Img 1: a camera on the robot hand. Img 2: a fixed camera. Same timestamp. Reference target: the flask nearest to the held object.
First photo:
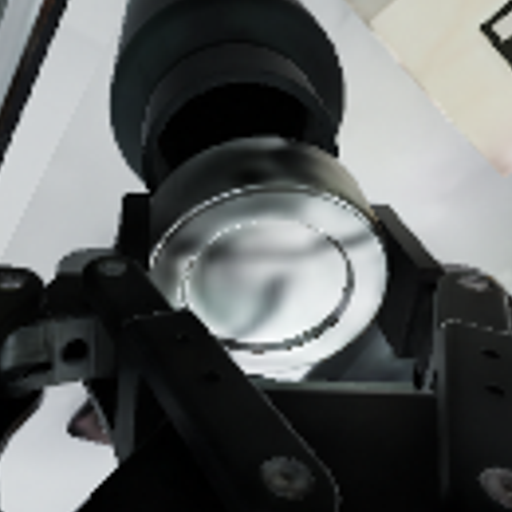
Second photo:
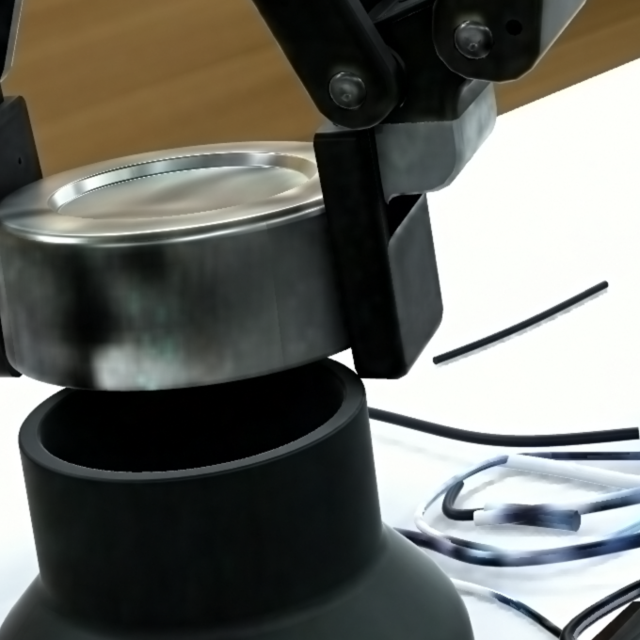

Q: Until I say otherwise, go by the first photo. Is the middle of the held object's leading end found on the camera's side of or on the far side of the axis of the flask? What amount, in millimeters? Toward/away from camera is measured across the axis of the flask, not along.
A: Far side, 17.9 mm
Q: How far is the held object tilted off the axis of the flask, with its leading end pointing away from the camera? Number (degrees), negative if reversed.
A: -4
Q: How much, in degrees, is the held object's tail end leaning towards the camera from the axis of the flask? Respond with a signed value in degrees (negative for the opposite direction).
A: -4
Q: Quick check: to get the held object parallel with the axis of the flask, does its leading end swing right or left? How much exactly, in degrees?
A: 0°
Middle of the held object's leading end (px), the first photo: [253, 234]
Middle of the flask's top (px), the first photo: [239, 164]
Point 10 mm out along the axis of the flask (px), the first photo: [243, 183]
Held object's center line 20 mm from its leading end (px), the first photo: [265, 285]
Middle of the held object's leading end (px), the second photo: [201, 330]
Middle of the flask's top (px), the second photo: [191, 408]
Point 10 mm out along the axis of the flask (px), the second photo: [181, 341]
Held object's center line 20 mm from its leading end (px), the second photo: [183, 197]
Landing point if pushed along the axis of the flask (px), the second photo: [205, 362]
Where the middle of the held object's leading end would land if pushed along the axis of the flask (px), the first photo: [251, 224]
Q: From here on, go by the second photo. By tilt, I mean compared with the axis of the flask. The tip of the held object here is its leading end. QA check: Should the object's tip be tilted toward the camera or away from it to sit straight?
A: The tip should be tilted 4° away from the camera.
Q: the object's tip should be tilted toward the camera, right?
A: no
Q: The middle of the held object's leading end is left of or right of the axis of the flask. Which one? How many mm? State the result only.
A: Right, 3.0 mm
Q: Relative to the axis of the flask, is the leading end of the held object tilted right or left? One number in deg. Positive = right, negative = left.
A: -1
